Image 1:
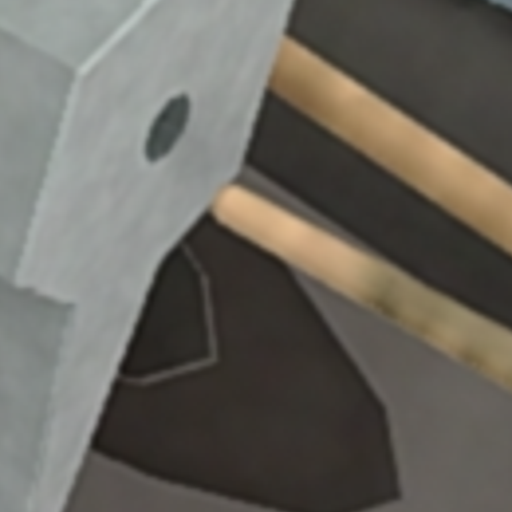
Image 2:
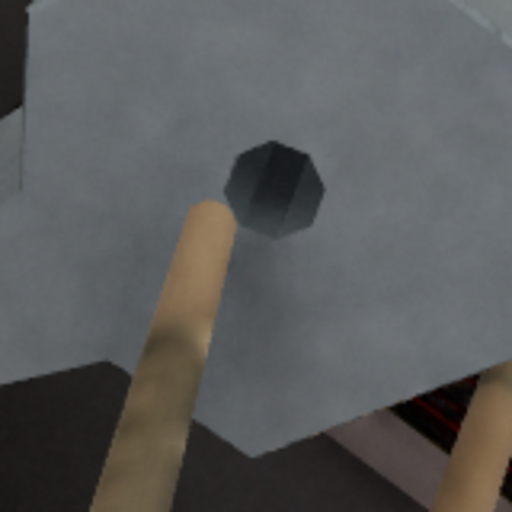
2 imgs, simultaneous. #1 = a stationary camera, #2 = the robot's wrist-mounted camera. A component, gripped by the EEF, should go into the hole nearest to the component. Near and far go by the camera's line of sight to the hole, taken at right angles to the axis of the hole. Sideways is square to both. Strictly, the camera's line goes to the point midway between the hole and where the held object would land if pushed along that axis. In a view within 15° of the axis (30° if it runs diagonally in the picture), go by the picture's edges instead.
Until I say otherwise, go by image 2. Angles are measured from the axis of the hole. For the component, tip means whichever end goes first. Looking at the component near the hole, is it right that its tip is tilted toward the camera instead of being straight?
Yes

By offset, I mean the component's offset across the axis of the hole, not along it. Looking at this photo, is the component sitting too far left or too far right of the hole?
It's sitting too far left.

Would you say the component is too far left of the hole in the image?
Yes
